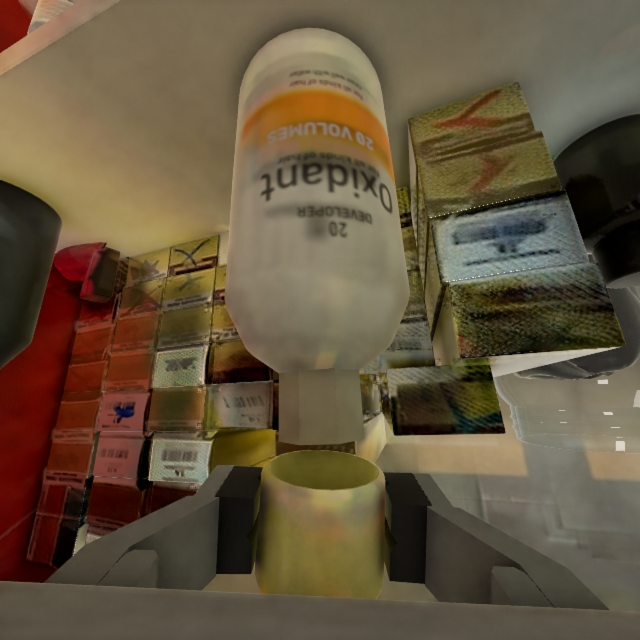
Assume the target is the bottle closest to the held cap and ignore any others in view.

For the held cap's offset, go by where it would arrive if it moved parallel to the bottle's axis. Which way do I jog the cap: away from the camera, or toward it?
away

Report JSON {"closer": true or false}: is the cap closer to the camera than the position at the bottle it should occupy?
{"closer": true}

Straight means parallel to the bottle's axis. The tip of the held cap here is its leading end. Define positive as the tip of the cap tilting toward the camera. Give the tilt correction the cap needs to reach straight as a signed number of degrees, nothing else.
-6

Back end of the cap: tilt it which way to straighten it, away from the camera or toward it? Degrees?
Toward the camera, 6°

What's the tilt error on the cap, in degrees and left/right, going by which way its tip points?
5° right

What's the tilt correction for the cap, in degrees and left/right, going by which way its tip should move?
5° left
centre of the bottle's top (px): [322, 437]
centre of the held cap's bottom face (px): [323, 466]
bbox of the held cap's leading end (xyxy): [261, 448, 385, 493]
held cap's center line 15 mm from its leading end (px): [320, 526]
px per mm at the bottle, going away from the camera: 0.4
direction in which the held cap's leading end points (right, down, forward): [0.04, -0.98, 0.18]

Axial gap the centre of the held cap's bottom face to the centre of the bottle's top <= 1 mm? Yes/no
no
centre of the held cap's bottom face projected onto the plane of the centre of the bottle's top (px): [322, 443]
